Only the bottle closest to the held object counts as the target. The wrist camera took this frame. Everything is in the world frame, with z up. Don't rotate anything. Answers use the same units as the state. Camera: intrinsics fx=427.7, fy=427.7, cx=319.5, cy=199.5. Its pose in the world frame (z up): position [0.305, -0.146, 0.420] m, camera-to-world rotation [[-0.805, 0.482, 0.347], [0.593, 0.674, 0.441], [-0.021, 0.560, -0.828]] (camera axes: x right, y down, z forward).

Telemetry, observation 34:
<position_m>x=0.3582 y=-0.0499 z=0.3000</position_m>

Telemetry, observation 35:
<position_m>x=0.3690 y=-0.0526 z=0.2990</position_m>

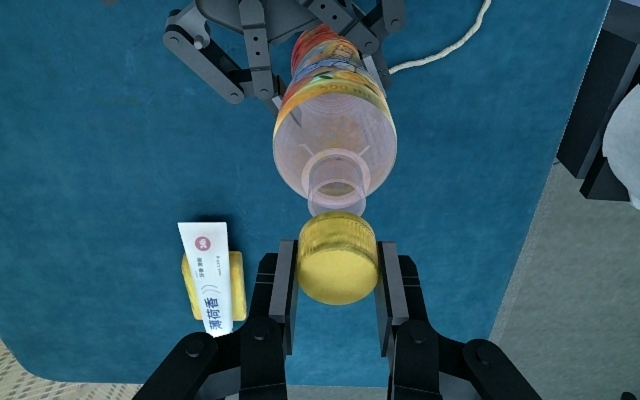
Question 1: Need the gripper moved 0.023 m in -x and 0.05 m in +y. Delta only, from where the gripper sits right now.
x=-0.0230 y=0.0500 z=0.0000
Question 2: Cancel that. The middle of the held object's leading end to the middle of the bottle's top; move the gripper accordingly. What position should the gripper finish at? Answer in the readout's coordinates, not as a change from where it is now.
x=0.3664 y=-0.0560 z=0.2781
